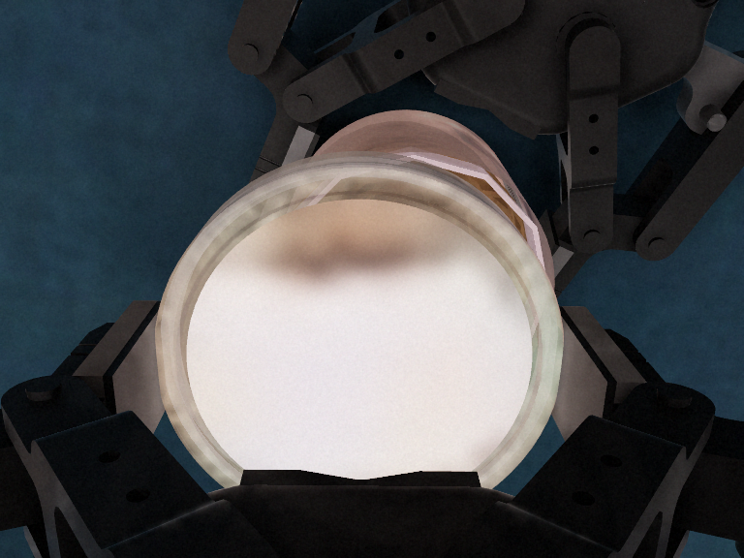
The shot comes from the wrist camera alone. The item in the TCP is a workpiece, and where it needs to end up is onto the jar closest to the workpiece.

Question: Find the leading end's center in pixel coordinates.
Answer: [360, 337]

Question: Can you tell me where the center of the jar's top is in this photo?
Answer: [405, 294]

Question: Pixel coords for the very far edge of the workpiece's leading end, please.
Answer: [378, 491]

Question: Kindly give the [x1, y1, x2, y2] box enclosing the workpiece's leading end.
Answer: [171, 151, 545, 492]

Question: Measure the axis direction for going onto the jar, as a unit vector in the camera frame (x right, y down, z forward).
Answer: [-0.02, -0.37, 0.93]

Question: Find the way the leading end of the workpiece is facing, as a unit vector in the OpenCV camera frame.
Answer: [-0.02, -0.35, 0.94]

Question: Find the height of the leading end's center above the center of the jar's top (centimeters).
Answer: 3.42

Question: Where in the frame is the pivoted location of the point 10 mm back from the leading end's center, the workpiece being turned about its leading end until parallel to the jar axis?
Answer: [360, 359]

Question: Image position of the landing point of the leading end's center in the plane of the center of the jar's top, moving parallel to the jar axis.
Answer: [359, 280]

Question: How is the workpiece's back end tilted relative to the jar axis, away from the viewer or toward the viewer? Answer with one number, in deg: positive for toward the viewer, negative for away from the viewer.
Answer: 1

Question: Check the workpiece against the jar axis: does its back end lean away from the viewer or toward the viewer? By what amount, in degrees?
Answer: 1° toward

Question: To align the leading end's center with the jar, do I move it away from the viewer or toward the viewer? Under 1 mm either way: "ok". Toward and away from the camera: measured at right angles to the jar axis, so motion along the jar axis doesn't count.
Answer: away

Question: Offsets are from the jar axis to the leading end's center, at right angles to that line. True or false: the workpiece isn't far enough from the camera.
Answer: True

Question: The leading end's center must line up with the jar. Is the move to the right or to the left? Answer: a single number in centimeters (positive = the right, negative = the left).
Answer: 1.22

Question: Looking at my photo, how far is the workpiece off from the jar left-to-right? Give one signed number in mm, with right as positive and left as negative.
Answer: -12.2 mm
